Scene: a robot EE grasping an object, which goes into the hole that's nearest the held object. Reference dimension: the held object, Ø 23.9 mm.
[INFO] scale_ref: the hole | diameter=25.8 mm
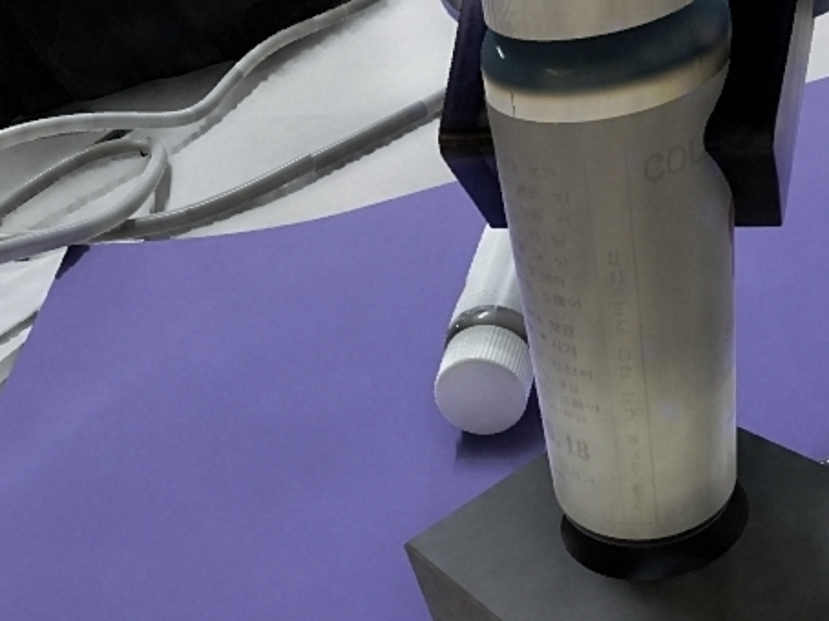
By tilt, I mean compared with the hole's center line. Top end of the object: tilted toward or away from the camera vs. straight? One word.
toward
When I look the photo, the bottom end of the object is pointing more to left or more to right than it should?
left
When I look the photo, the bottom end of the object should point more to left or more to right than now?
right
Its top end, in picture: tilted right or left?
right
